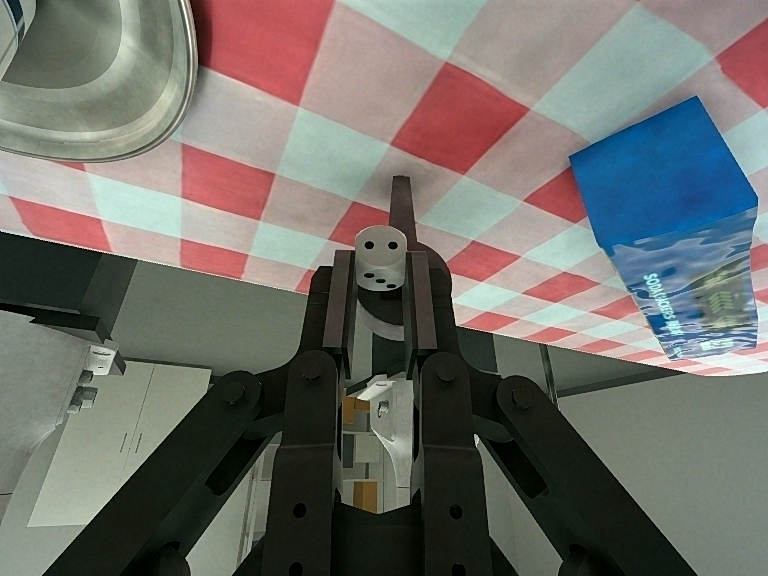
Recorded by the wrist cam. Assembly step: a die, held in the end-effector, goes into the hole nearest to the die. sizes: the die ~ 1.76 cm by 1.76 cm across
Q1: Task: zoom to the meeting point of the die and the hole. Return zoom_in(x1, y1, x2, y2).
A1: zoom_in(300, 200, 470, 370)
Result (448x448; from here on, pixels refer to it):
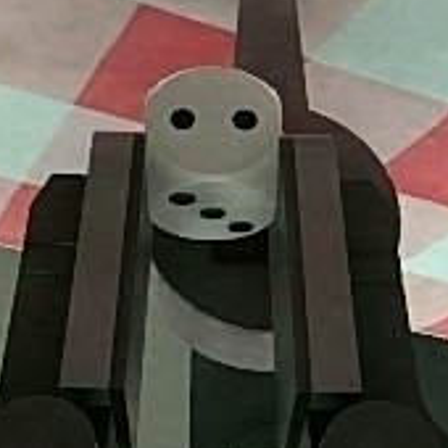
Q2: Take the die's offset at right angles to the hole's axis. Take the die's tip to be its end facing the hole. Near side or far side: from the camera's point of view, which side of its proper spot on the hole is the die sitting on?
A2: Near side
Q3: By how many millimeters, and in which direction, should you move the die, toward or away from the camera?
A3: 3 mm away from the camera
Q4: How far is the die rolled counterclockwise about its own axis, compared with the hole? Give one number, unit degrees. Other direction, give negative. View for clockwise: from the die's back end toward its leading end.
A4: 1
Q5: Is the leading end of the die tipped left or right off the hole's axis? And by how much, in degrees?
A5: 0 degrees
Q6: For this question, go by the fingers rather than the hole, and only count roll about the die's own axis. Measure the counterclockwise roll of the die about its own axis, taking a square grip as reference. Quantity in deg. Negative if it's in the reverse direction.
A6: 1
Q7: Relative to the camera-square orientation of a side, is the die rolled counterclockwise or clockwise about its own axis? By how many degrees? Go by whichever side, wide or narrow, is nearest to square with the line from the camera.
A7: 2 degrees counterclockwise
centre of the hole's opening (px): x=270, y=210
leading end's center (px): x=210, y=187
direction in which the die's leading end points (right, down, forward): [-0.03, 0.45, 0.89]
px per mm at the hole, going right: 6.5
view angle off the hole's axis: 29 degrees
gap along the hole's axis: 11 mm
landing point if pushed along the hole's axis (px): x=209, y=221
